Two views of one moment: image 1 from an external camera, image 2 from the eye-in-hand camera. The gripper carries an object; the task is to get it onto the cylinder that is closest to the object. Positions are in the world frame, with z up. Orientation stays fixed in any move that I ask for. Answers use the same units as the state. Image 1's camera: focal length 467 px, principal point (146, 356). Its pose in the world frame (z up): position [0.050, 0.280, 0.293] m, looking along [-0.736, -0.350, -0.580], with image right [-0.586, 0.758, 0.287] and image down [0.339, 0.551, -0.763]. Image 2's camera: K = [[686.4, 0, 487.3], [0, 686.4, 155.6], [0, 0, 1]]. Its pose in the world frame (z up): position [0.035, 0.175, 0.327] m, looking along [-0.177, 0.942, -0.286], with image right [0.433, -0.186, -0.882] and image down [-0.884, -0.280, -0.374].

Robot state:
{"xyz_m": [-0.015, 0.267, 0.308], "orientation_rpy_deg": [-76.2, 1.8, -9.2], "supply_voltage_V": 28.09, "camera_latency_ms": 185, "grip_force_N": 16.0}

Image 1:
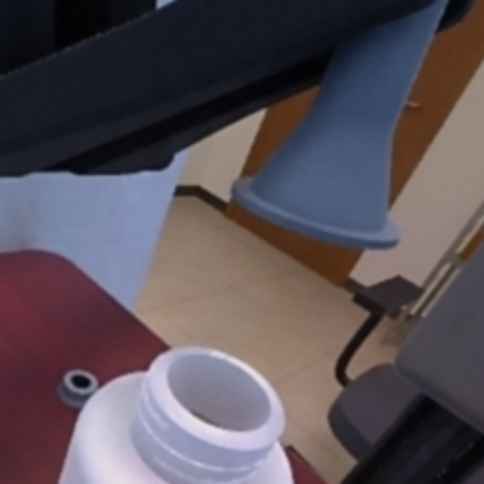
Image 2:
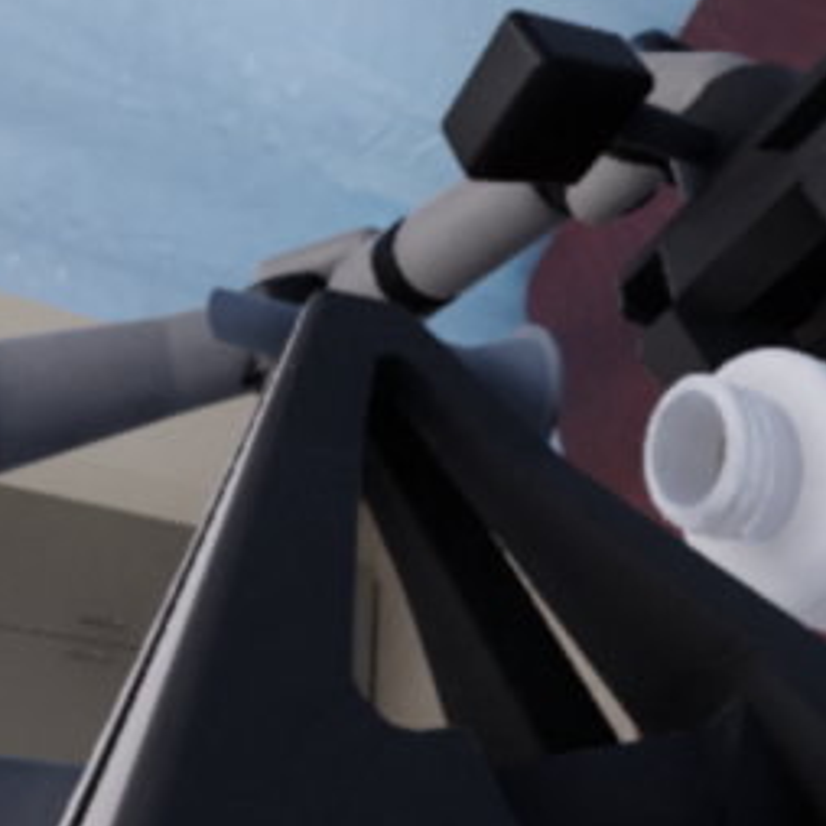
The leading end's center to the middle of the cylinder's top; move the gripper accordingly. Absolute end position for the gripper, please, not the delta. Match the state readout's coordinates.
[-0.014, 0.267, 0.276]
